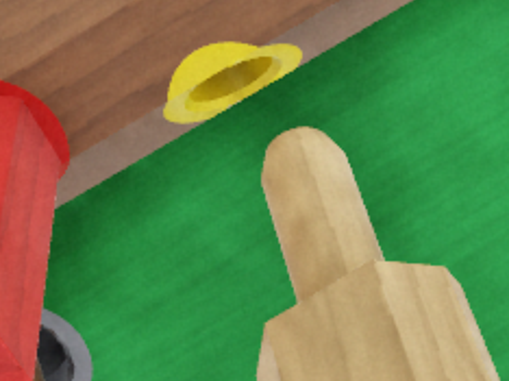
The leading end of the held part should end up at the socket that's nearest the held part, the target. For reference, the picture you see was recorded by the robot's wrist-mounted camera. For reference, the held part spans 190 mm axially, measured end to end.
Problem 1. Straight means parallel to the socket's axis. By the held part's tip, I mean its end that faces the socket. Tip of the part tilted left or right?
Right
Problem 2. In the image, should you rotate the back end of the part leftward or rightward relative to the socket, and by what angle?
Rightward, 5°
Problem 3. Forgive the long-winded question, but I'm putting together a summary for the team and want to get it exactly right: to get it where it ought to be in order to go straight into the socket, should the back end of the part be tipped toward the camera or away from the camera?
Away
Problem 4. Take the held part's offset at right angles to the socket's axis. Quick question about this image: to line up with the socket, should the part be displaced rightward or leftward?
It should be displaced leftward.
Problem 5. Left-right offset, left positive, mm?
-2.7 mm
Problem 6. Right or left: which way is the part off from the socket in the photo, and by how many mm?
Right, 2.7 mm
